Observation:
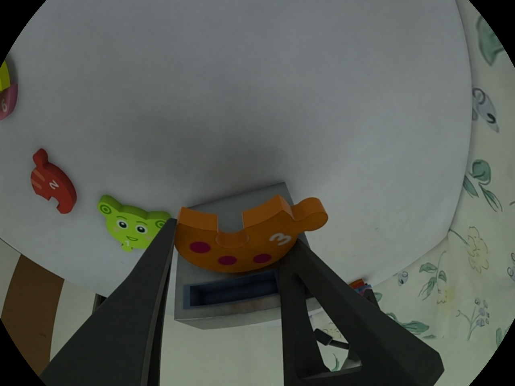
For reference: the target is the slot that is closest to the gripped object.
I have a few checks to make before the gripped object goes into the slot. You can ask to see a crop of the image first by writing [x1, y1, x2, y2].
[170, 140, 360, 330]
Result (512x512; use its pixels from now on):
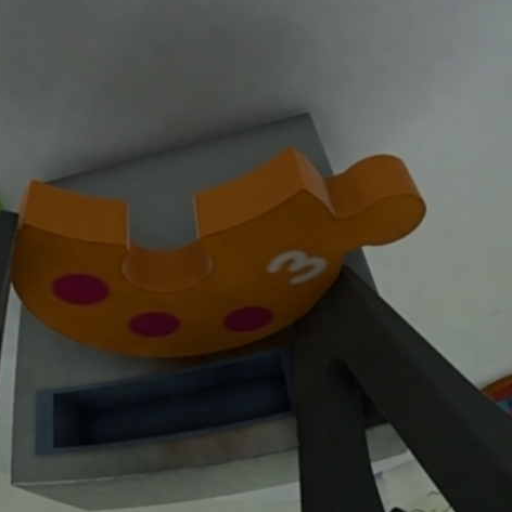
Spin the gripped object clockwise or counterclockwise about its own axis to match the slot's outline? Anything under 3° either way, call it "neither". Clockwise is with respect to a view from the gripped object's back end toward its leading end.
neither
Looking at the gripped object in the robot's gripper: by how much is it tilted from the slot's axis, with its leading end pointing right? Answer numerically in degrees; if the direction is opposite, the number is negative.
2
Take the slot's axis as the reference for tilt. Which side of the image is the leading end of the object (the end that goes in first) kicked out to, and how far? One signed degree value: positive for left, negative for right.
-2°
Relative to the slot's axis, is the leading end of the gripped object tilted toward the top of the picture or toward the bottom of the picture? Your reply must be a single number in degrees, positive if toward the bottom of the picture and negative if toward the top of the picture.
1
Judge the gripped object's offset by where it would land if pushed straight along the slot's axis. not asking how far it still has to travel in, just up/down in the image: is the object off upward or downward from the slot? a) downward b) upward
b
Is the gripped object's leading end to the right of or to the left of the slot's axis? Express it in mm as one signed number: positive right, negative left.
10.9
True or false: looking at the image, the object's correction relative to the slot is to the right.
False
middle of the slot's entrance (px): (163, 405)
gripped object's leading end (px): (219, 332)
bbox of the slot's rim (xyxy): [52, 352, 292, 448]
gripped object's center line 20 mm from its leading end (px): (186, 277)
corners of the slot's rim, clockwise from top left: (53, 393), (279, 352), (292, 410), (52, 448)
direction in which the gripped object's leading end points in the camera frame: [0.24, 0.70, 0.67]
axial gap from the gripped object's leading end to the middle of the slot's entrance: 2.2 mm
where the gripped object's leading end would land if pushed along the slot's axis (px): (222, 336)
